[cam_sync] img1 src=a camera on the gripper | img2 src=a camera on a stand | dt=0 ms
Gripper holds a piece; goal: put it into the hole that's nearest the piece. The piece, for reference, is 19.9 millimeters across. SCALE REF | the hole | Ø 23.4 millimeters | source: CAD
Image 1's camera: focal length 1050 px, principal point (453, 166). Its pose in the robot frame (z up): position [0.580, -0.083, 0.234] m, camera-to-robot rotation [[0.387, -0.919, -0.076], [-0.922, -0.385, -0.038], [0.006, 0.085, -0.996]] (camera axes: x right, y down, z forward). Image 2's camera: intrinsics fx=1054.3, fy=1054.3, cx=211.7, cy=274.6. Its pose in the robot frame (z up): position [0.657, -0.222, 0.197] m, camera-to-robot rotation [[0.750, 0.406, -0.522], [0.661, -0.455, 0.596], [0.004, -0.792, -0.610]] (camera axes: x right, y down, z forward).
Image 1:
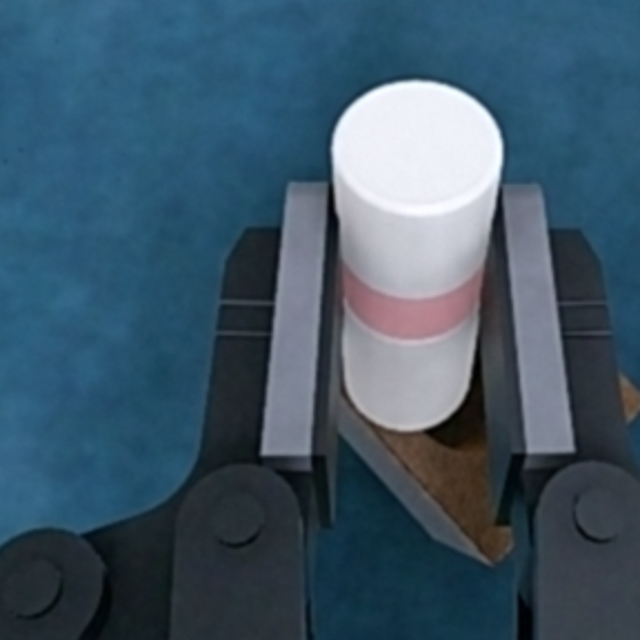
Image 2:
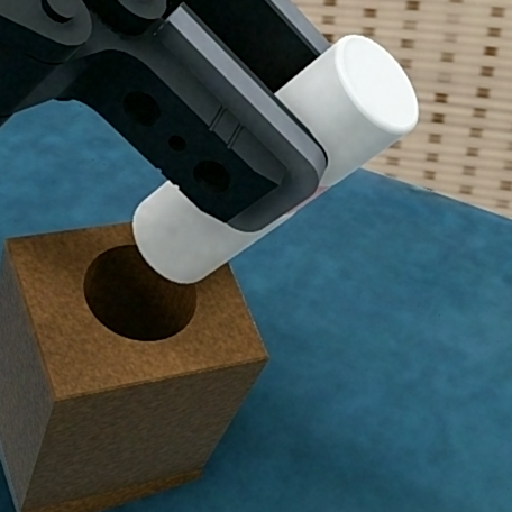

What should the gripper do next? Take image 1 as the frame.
Tilt the piece's back end 7 degrees to the right and 22 degrees toward the bottom of the picture, pivoting on its leading end. Shift the piece 0.0116 m to the right. Then push it straight in.
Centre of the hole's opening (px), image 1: (472, 379)
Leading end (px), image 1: (407, 373)
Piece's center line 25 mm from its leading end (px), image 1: (410, 295)
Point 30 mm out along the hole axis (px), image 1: (518, 365)
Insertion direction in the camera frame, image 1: [-0.19, 0.25, 0.95]
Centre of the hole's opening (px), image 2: (140, 291)
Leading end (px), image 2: (170, 241)
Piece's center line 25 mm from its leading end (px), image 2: (248, 182)
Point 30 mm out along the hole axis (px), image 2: (175, 200)
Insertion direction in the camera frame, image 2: [-0.26, 0.56, 0.79]
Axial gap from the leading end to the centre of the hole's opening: 0.0043 m
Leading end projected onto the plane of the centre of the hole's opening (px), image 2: (165, 253)
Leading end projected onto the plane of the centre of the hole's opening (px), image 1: (403, 375)
